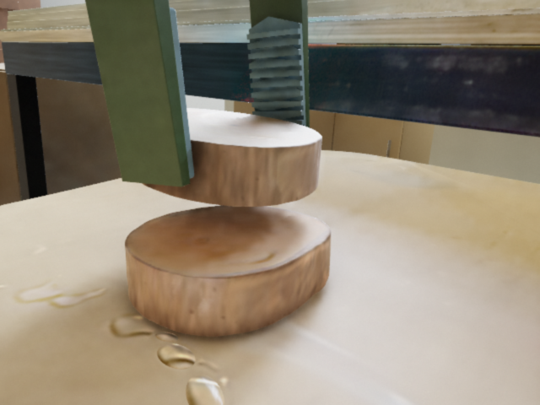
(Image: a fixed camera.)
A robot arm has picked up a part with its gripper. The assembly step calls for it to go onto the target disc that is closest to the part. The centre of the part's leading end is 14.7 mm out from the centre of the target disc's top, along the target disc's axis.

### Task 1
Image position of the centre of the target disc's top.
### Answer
(235, 233)

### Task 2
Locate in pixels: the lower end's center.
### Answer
(223, 173)

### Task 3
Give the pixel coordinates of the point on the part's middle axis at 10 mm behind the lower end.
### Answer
(225, 147)

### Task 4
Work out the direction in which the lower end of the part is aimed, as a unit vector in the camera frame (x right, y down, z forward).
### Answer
[-0.12, 0.94, 0.32]

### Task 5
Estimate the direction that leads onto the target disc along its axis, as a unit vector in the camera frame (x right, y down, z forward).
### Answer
[-0.05, 0.96, 0.29]

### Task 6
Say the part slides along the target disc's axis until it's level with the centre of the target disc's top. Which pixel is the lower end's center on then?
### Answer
(222, 210)

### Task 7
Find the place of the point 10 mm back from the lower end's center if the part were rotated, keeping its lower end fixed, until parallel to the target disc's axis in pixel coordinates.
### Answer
(223, 146)

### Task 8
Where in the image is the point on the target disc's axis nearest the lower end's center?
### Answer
(236, 190)

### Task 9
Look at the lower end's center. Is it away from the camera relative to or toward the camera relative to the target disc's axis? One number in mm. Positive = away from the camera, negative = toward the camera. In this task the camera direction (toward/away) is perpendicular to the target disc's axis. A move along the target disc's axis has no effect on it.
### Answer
24.3

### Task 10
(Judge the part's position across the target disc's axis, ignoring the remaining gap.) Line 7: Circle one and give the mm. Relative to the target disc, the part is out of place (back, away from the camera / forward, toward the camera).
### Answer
Back, away from the camera, 24.3 mm

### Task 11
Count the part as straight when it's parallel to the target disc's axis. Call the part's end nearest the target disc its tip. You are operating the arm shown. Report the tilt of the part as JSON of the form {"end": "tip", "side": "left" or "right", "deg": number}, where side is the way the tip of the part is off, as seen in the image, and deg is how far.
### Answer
{"end": "tip", "side": "left", "deg": 4}

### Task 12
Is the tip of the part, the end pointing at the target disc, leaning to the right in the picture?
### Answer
No

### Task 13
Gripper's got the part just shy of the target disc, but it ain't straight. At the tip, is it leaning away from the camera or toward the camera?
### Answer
Away

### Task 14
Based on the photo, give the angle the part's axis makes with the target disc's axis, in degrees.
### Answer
4
